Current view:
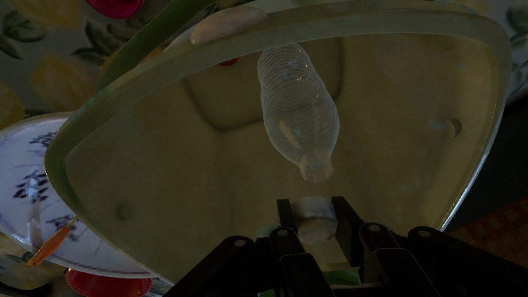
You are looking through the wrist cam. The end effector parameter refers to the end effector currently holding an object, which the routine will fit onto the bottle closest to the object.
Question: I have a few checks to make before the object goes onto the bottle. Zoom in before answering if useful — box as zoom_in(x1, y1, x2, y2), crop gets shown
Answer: zoom_in(210, 140, 330, 260)
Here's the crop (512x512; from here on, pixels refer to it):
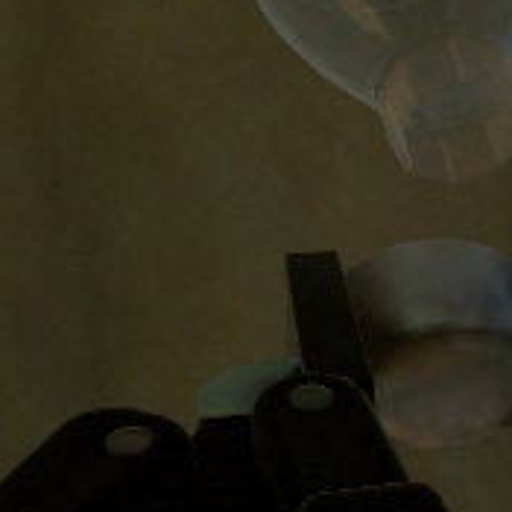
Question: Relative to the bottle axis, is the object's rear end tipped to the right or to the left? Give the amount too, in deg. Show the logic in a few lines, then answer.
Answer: Leading end at [426, 302]
10 mm back along its center line: [438, 363]
If it were straight, that would be at [441, 362]
The difference has a component of 2.8 px to the left
At about 7.6 px/mm, that's 2.8 / 7.6 = 0.4 mm
Its rear end leans asin(0.4 / 10) = 2° that way, so its leading end points to the right
So: 2 degrees left
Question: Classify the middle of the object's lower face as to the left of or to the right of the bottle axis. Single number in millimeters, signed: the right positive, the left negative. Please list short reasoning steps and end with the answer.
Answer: Leading end at [426, 302], bottle at [458, 132]
Gap along the axis ≈ 34.0 mm
Pushed straight on, it lands at [384, 137]
Its miss has a component of 72.2 px to the left
Scale that way ≈ 6.26 px/mm
Offset = 72.2 / 6.26 = 11.5 mm
So: -11.5
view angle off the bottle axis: 44 degrees
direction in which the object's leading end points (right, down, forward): [-0.04, -0.63, 0.78]
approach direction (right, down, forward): [-0.07, -0.61, 0.79]
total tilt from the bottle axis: 2 degrees
